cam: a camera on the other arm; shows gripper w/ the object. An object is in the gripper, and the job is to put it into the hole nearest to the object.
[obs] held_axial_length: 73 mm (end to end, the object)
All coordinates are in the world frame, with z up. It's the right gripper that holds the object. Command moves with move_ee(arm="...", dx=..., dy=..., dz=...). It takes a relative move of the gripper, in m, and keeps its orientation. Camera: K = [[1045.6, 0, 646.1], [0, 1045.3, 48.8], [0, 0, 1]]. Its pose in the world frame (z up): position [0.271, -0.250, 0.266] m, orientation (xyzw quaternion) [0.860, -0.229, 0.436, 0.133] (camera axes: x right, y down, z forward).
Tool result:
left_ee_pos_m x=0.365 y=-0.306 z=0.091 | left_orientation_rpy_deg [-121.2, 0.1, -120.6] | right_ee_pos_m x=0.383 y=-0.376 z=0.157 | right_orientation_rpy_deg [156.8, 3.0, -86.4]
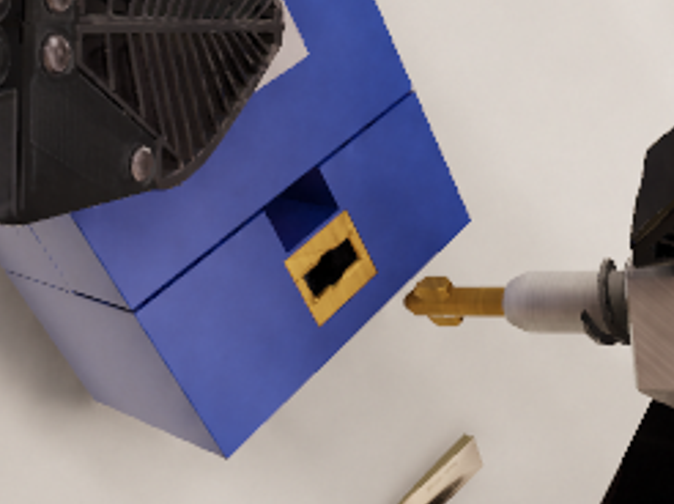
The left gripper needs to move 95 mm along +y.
move_ee(arm="left", dx=0.000, dy=0.095, dz=0.000)
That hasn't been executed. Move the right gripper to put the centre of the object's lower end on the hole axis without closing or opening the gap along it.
move_ee(arm="right", dx=-0.002, dy=0.007, dz=0.000)
